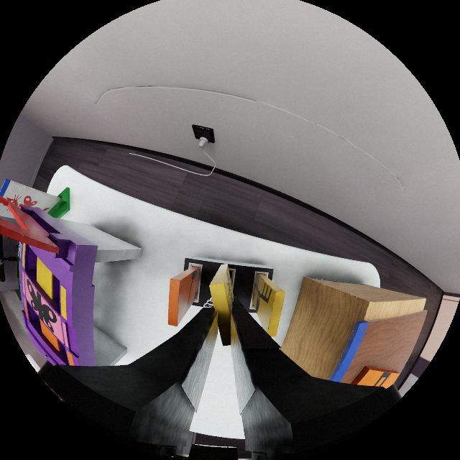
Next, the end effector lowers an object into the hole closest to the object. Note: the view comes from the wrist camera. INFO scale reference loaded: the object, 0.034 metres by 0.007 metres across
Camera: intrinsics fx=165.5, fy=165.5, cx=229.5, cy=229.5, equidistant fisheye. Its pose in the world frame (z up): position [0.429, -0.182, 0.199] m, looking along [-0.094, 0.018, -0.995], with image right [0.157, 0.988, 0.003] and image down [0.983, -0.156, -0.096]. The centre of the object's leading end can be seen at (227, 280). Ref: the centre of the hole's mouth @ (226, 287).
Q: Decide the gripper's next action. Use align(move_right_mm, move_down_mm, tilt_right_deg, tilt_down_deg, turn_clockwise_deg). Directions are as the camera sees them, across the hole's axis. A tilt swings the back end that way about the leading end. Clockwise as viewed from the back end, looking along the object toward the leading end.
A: align(-0.9, 8.0, 0, 1, 17)
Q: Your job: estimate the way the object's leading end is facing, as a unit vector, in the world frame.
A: [0.01, 0.00, -1.00]
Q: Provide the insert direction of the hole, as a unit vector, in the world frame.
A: [0.00, 0.00, -1.00]
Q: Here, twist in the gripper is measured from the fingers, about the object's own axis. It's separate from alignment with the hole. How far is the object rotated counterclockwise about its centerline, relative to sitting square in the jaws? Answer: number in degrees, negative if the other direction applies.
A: 13.0
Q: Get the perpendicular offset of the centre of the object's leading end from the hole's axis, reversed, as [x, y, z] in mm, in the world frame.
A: [7.8, -2.1, 0.0]
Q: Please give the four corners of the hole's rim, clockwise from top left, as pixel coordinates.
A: (223, 269), (233, 270), (229, 305), (219, 304)
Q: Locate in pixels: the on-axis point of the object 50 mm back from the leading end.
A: (225, 293)
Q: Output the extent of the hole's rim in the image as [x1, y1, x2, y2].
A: [219, 269, 233, 305]
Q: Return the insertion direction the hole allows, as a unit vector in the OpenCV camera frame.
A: [0.00, 0.10, 1.00]
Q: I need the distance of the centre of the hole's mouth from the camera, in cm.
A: 17.2 cm
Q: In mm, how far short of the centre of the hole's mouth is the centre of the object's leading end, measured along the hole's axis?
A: Can't tell exactly when looking along the axis: probably 0 to 11 mm. A side view would help.
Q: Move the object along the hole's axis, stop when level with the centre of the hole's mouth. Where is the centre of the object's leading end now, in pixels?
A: (227, 280)
